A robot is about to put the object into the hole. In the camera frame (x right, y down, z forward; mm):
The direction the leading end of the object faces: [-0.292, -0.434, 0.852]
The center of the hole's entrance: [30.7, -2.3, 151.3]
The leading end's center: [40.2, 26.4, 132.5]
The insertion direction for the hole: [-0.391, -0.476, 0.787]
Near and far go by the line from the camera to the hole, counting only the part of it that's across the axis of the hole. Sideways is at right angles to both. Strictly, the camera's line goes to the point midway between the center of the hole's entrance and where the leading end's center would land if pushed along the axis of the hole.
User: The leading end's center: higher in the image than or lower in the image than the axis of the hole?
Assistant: Lower

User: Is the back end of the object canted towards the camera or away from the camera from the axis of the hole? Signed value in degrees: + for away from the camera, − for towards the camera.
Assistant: -7

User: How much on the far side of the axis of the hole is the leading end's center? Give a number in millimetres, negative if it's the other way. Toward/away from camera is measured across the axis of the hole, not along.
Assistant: 8.6
